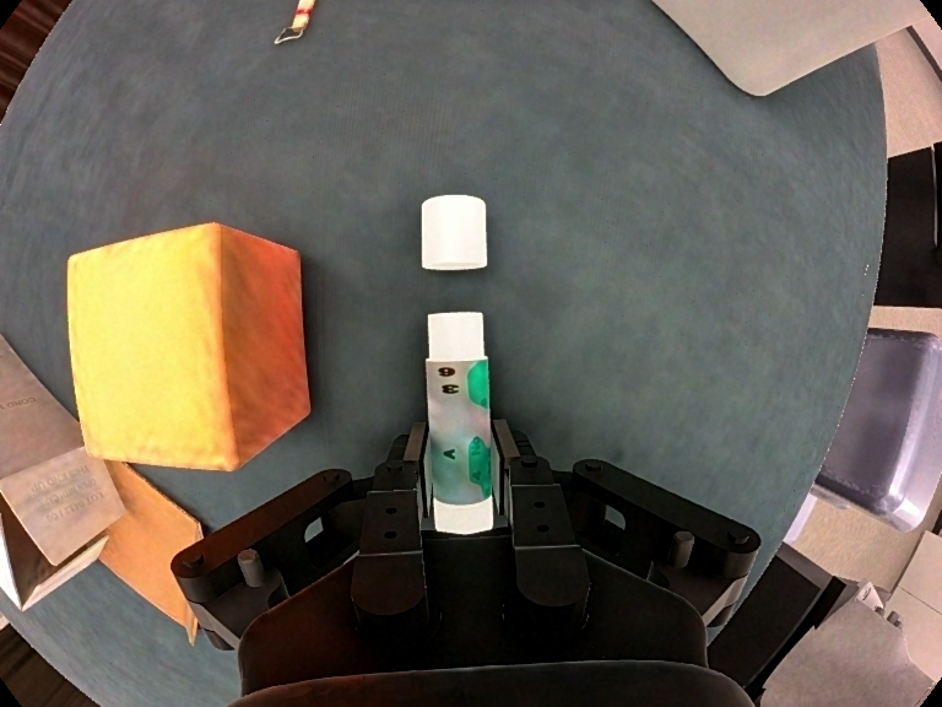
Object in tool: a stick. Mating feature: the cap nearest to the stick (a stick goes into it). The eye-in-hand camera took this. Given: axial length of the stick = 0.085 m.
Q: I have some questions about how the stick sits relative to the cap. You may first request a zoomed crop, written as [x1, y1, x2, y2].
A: [330, 230, 610, 510]
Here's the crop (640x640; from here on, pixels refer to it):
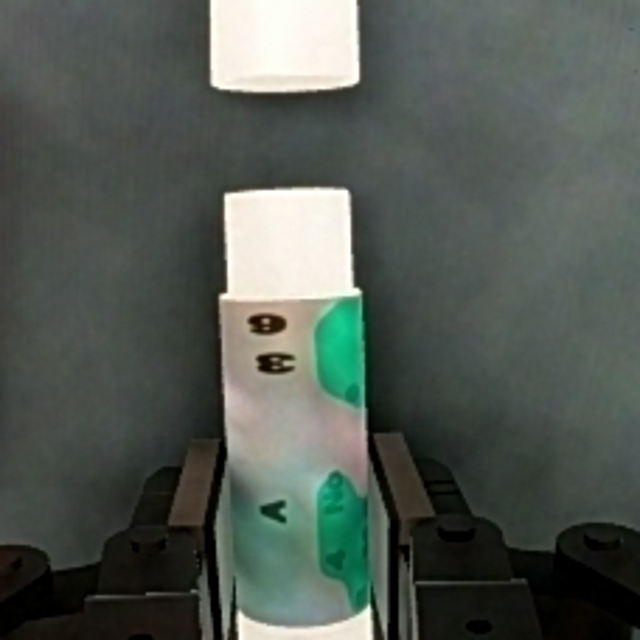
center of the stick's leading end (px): x=286, y=193
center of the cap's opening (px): x=285, y=83
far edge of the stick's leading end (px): x=286, y=196
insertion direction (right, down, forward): [-0.02, -0.99, -0.10]
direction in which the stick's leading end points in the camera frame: [-0.04, -1.00, -0.04]
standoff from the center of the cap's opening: 18 mm
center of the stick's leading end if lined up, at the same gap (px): x=287, y=193
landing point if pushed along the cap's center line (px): x=284, y=85
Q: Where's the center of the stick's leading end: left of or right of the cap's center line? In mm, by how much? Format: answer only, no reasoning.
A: 0 mm
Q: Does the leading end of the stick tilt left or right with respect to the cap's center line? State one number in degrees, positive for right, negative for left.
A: -1
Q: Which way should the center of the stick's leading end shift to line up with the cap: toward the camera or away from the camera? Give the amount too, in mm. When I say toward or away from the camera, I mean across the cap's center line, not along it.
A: Can't tell exactly from this view: probably between 5 mm toward and 11 mm away. A closer look or another angle would help.
